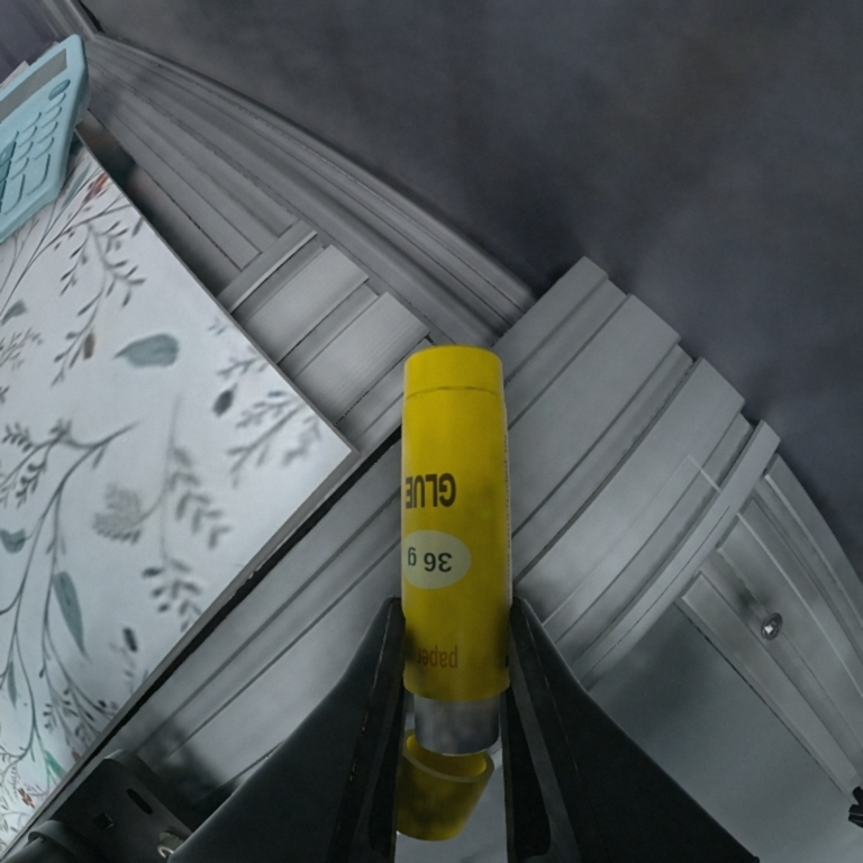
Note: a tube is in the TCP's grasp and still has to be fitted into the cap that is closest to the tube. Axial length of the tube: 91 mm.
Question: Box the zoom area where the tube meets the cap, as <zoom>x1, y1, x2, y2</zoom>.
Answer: <zoom>290, 453, 700, 863</zoom>
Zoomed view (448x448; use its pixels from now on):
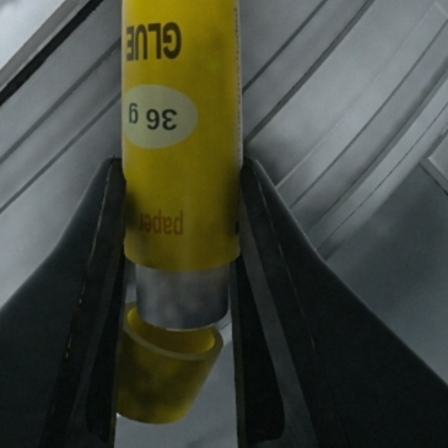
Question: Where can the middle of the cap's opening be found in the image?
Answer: (171, 328)
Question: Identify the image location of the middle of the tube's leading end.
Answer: (182, 312)
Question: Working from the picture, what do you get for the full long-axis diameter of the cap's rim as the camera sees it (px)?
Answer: 91 px
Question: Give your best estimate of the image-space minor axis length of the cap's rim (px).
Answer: 42 px
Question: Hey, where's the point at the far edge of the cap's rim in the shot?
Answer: (179, 310)
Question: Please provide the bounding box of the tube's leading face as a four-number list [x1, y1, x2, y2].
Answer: [136, 294, 228, 333]
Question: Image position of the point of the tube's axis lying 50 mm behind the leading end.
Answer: (181, 91)
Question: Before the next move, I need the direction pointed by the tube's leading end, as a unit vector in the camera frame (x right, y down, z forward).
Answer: [0.01, 0.97, -0.24]
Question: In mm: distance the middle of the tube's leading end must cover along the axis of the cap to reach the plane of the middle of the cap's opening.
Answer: 7.9 mm
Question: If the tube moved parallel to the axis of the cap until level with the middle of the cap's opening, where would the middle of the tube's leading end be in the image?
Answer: (170, 339)
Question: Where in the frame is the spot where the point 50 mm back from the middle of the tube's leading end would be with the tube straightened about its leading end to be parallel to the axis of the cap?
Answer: (262, 102)
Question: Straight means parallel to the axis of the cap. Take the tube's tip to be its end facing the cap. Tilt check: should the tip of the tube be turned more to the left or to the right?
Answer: left
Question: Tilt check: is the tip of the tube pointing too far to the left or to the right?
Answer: right
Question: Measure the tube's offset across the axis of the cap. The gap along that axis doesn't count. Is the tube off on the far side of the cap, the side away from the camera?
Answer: No
